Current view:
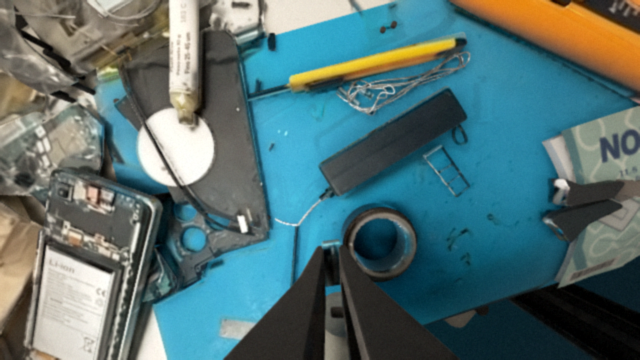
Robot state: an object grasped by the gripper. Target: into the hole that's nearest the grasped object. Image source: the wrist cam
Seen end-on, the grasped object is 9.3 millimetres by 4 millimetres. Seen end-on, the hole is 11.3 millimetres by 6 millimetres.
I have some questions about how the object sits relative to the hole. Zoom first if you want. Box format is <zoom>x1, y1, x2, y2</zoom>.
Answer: <zoom>290, 230, 400, 340</zoom>
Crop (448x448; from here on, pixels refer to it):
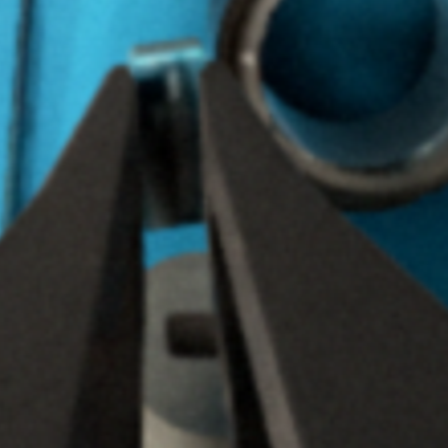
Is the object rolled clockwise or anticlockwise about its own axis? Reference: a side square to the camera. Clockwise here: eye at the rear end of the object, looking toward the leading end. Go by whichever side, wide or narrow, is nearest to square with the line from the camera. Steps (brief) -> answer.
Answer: Across its leading end, its midline runs from [141, 222] to [209, 212]
Square to the camera, that would run from [141, 219] to [209, 216]
So it's rolled about 7° anticlockwise
=> Anticlockwise
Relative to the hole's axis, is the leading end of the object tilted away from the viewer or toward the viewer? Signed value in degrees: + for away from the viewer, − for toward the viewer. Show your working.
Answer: Leading end at [175, 217]
20 mm back along its center line: [169, 105]
If it were straight, that would be at [179, 103]
The difference has a component of 2.9 px toward the viewer
At about 5.78 px/mm, that's 2.9 / 5.78 = 0.5 mm
Its rear end leans asin(0.5 / 20) = 1° that way, so its leading end points away from the viewer
=> +1
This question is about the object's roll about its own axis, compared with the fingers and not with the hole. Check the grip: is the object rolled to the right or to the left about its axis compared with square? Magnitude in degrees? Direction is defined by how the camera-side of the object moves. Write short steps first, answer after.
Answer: Across its leading end, its midline runs from [141, 222] to [209, 212]
Square in the fingers, that would run from [141, 219] to [209, 216]
So it's rolled about 7° to the right
=> 7° right
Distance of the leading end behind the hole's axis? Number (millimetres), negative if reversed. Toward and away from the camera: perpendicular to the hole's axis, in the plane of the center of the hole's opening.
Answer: +6.5
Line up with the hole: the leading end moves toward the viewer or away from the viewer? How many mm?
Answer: 6.5 mm toward
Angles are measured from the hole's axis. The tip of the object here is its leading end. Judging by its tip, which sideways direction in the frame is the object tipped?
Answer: Right
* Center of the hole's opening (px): [209, 335]
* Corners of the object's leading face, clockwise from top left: [139, 210], [206, 200], [212, 225], [143, 235]
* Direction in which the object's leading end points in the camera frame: [0.06, 0.91, 0.41]
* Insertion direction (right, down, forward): [0.00, 0.92, 0.40]
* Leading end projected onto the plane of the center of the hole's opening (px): [172, 285]
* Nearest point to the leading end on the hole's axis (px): [214, 265]
